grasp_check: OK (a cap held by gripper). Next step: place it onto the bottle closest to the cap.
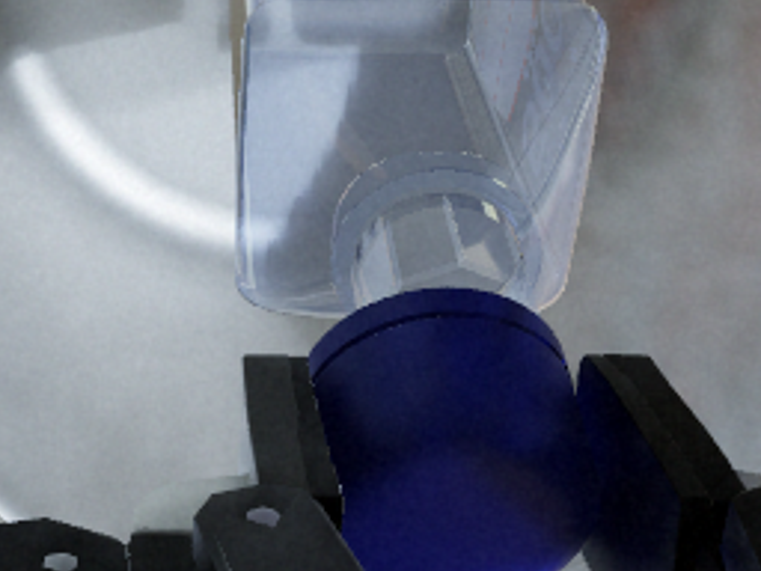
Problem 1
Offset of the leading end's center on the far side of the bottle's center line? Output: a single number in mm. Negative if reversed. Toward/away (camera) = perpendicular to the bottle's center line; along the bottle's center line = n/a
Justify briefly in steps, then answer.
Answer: Leading end at (430, 388), bottle at (454, 338)
Gap along the axis ≈ 32.1 mm
Pushed straight on, it lands at (400, 247)
Its miss has a component of 100.3 px nearer to the camera
Scale that way ≈ 6.01 px/mm
Offset = 100.3 / 6.01 = 16.7 mm
Answer: -16.7
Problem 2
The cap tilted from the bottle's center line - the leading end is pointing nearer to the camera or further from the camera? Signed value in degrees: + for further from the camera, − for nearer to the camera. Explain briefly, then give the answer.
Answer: Leading end at (430, 388)
20 mm back along its center line: (457, 519)
If it were straight, that would be at (454, 500)
The difference has a component of 20.7 px further from the camera
At about 7.08 px/mm, that's 20.7 / 7.08 = 2.9 mm
Its rear end leans asin(2.9 / 20) = 8° that way, so its leading end points nearer to the camera
Answer: -8
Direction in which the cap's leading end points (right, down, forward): [-0.01, -0.66, 0.76]
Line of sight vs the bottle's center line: 36 deg
